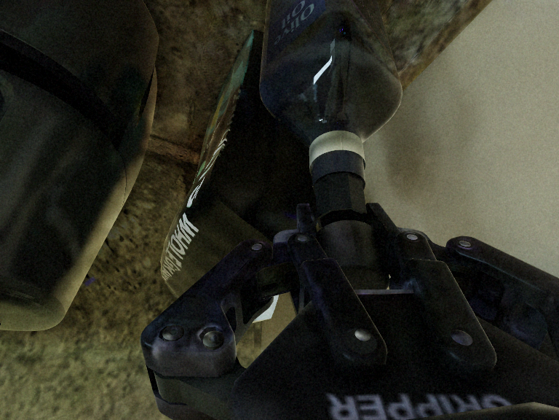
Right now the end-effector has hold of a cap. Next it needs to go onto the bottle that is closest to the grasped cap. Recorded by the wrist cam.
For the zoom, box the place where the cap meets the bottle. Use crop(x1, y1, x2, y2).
crop(270, 180, 420, 330)
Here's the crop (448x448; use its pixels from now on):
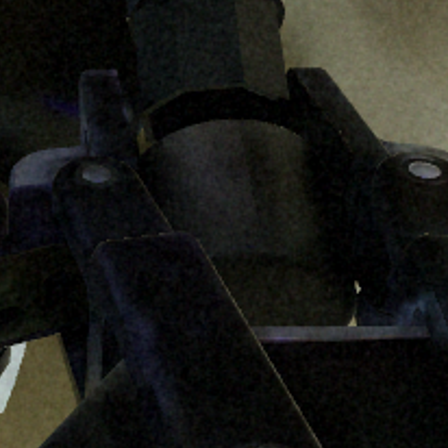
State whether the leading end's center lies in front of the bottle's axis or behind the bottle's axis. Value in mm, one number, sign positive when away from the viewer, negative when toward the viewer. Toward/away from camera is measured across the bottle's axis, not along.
-1.0
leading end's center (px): (221, 185)
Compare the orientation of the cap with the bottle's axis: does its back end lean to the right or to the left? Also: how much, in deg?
4 deg right
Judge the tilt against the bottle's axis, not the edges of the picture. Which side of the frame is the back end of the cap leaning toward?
Right
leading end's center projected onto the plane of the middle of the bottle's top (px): (215, 119)
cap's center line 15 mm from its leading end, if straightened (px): (230, 272)
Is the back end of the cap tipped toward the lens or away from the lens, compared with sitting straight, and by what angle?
Toward the lens, 15°
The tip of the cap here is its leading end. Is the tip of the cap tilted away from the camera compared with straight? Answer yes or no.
yes
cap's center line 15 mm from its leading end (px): (235, 260)
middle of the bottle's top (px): (215, 121)
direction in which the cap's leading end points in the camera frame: [0.01, -0.69, 0.72]
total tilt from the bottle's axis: 15 deg
